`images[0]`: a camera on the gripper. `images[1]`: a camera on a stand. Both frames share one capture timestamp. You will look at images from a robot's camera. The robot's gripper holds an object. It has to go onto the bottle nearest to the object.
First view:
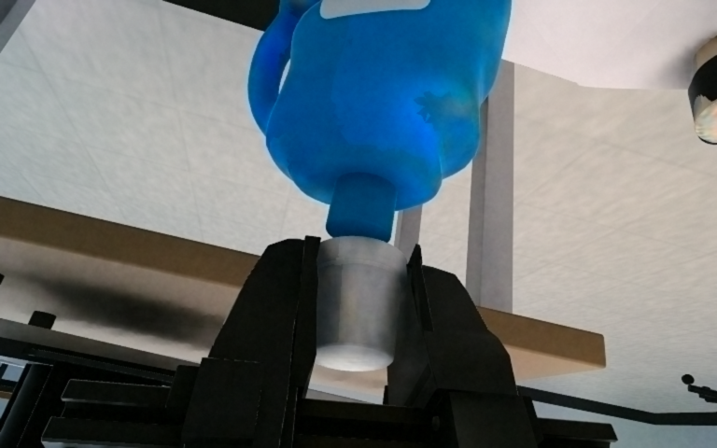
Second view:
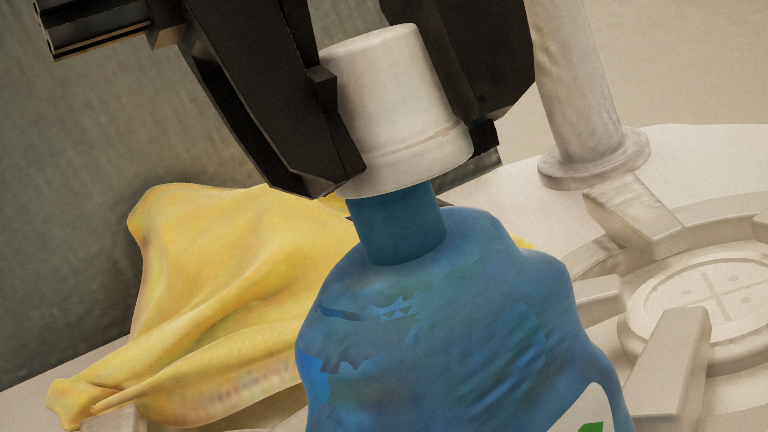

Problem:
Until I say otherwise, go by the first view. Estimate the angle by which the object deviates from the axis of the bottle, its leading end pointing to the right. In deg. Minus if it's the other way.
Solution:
-5.1
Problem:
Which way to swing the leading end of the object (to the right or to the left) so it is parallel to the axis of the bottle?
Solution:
right
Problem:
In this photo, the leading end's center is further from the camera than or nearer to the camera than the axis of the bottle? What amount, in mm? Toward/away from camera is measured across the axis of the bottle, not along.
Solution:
further, 8.5 mm
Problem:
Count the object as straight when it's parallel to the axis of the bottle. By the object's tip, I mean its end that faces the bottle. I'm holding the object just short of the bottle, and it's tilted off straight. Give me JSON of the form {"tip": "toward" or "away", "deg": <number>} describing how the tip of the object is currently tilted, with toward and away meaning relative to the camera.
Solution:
{"tip": "away", "deg": 8.8}
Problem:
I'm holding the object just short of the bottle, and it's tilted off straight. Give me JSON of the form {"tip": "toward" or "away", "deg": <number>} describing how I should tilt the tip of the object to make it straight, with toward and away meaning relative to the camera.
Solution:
{"tip": "toward", "deg": 8.8}
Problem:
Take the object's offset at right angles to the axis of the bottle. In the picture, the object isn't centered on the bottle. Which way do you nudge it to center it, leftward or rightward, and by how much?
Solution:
Leftward, 0.8 mm
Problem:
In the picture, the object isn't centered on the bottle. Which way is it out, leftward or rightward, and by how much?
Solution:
Rightward, 0.8 mm
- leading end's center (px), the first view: (356, 262)
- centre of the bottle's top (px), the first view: (357, 234)
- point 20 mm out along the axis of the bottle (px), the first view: (343, 319)
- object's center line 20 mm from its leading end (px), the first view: (351, 341)
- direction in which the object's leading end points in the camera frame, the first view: [0.05, -0.83, 0.56]
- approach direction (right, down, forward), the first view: [0.15, -0.89, 0.43]
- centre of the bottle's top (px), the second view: (385, 184)
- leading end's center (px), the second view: (405, 173)
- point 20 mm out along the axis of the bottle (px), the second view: (348, 81)
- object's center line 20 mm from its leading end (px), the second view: (369, 62)
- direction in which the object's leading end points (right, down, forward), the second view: [0.31, 0.93, 0.21]
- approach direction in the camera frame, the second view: [0.32, 0.87, 0.38]
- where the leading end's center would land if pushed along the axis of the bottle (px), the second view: (411, 191)
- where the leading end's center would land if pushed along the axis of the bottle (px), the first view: (358, 249)
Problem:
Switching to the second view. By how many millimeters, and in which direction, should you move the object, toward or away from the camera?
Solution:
7.6 mm away from the camera
